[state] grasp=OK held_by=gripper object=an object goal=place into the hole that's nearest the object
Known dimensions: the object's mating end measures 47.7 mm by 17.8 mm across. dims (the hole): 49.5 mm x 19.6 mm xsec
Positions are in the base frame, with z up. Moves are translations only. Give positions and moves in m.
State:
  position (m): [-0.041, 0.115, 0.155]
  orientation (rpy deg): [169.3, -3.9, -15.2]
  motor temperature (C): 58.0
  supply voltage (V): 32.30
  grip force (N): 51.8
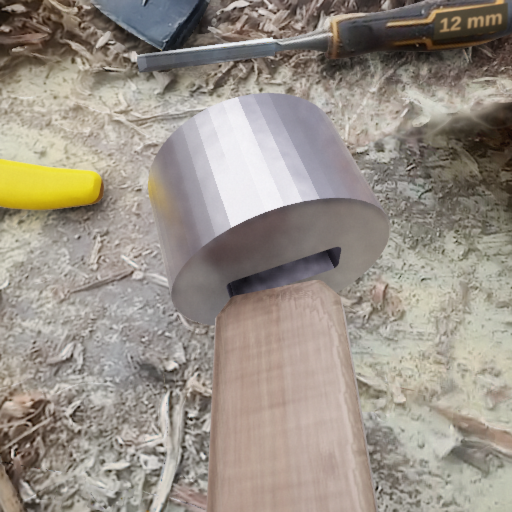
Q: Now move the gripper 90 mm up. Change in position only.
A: [0.000, 0.000, 0.090]

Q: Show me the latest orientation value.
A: [169.3, -3.9, -15.2]
